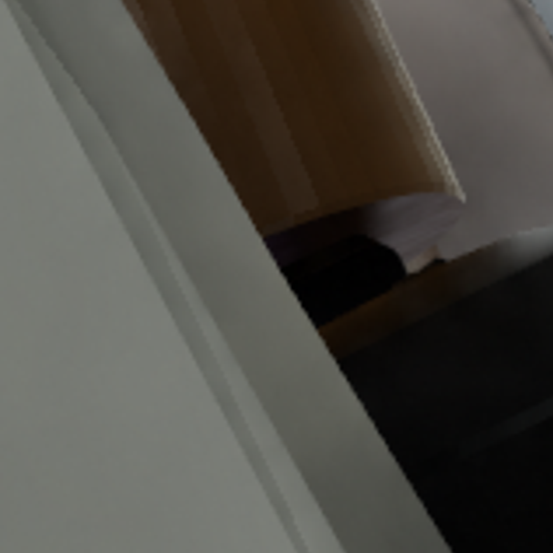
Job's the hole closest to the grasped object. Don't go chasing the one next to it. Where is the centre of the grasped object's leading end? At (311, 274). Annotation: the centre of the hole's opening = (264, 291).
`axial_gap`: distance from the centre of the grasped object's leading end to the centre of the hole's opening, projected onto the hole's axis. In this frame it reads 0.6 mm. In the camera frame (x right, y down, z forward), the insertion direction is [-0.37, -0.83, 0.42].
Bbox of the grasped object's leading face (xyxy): [226, 233, 393, 315]
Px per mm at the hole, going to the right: 14.0
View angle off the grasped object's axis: 81°
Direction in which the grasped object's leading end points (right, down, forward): [-0.40, -0.84, 0.38]
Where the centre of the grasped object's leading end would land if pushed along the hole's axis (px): (308, 267)
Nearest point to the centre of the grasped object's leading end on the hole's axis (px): (267, 299)
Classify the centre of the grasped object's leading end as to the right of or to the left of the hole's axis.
Right
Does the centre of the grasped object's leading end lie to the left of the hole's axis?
No
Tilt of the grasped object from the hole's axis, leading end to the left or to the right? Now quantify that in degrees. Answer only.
Left, 1°
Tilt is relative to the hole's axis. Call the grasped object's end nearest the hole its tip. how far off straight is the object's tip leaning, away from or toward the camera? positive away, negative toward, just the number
-3°
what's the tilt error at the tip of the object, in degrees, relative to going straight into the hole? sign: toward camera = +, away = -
+3°
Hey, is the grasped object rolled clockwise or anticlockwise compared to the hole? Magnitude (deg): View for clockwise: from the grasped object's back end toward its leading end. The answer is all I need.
Clockwise, 9°
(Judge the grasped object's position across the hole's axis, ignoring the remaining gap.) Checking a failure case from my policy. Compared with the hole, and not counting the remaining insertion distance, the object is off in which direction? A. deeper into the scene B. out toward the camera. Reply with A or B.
B
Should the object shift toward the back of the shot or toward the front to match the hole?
Toward the back
